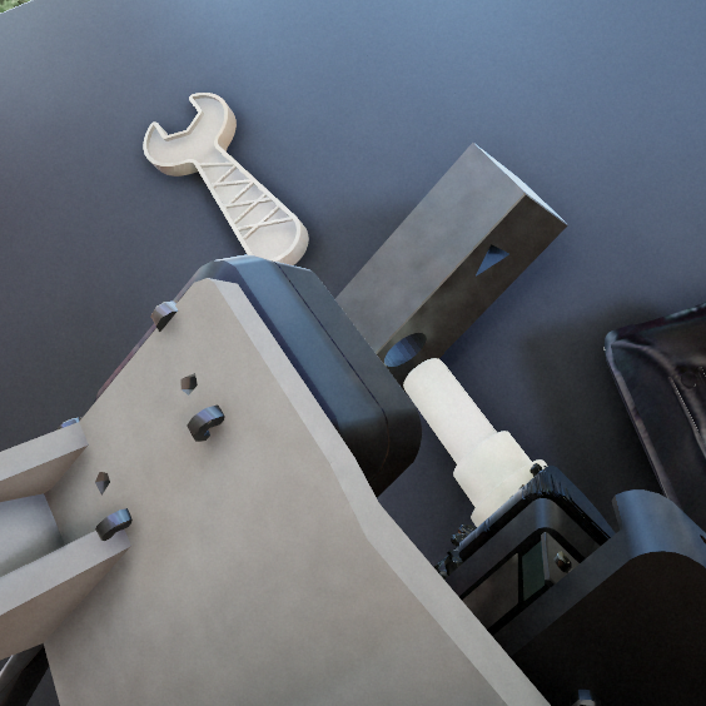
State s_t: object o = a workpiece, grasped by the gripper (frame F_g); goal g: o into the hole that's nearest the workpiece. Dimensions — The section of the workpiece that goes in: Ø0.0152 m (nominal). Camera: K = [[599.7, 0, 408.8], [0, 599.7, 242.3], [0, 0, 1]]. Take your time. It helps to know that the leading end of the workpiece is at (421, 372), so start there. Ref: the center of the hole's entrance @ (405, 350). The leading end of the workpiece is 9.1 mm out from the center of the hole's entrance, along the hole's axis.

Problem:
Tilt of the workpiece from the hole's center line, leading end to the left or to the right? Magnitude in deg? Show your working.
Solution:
Leading end at (421, 372)
30 mm back along its center line: (476, 447)
If it were straight, that would be at (474, 448)
The difference has a component of 2.2 px to the right
At about 3.32 px/mm, that's 2.2 / 3.32 = 0.7 mm
Its tail end leans asin(0.7 / 30) = 1° that way, so its leading end points to the left
Answer: 1° left

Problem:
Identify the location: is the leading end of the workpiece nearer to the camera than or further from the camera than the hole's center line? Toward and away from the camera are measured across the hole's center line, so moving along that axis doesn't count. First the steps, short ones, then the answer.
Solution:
Leading end at (421, 372), hole at (405, 350)
Gap along the axis ≈ 9.1 mm
Pushed straight in, it lands at (407, 352)
Its miss has a component of 2.5 px further from the camera
Scale that way ≈ 1.28 px/mm
Offset = 2.5 / 1.28 = 2.0 mm
Answer: Further

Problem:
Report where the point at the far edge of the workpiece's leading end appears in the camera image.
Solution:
(426, 379)

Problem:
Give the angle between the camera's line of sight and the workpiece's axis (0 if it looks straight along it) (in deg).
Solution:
68

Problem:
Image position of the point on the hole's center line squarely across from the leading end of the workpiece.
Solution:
(420, 370)
